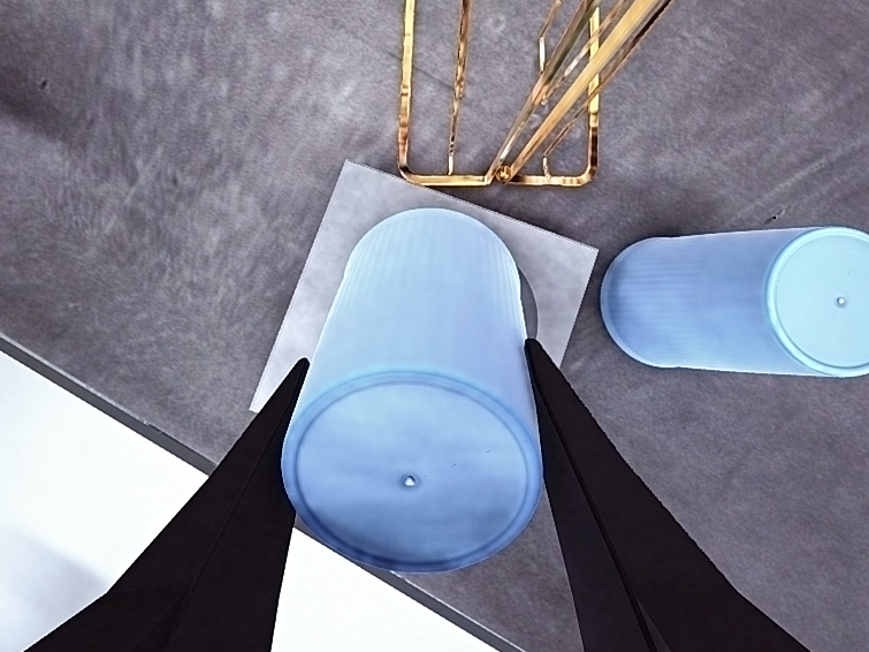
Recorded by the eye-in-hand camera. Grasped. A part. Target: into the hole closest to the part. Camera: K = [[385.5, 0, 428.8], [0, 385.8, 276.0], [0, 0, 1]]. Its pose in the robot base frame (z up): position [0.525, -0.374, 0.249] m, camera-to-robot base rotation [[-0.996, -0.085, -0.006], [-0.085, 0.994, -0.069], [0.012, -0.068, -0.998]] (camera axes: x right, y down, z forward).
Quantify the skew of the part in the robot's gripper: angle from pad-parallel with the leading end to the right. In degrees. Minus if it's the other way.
0
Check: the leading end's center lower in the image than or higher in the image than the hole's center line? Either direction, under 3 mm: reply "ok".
higher
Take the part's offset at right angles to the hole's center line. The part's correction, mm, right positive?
13 mm
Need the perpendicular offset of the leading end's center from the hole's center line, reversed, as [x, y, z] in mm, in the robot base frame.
[-13.8, 10.9, 0.0]
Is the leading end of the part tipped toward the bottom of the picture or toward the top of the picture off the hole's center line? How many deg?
23° up
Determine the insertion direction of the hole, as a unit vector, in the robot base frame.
[0.00, 0.00, -1.00]
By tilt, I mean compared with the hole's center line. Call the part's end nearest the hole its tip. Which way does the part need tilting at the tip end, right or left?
Left
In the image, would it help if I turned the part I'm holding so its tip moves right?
No
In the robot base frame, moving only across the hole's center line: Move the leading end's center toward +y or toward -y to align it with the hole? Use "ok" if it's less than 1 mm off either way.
+y
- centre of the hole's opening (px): (455, 320)
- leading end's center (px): (430, 296)
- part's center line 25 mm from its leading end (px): (428, 318)
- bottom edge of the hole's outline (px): (455, 405)
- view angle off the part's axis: 22°
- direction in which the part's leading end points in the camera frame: [0.04, -0.32, 0.95]
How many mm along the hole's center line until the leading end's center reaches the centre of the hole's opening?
Hard to tell from nearly end-on: about 5 to 26 mm. A side view would settle it.
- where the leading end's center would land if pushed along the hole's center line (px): (430, 296)
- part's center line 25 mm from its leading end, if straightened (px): (431, 295)
